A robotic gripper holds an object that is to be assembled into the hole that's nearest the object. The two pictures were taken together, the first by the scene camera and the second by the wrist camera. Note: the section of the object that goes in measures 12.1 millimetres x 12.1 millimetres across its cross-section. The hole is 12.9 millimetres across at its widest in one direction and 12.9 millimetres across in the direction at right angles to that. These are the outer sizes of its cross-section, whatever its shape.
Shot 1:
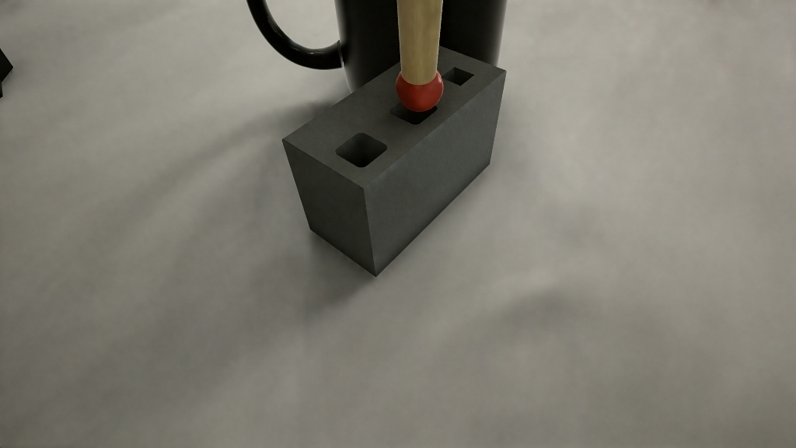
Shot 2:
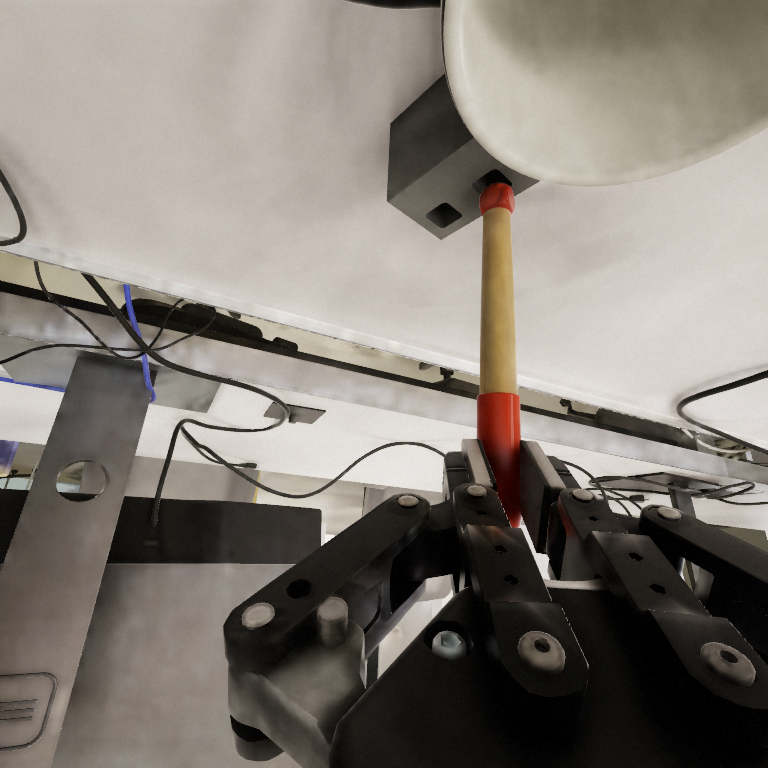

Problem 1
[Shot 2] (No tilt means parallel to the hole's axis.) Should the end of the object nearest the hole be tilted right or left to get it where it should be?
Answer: left

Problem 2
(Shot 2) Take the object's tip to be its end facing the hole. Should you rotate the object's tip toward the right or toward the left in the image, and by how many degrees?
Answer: Toward the left, 3°

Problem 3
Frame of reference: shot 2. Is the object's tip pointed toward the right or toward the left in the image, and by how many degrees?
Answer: Toward the right, 3°

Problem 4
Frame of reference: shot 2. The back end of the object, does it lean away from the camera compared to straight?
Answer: Yes

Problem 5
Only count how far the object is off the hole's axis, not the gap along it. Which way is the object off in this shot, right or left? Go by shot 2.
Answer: It's off to the right.

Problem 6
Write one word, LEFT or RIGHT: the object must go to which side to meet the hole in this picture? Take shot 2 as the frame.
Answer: LEFT

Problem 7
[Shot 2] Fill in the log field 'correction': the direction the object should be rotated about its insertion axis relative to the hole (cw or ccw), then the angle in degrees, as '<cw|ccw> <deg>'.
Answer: ccw 14
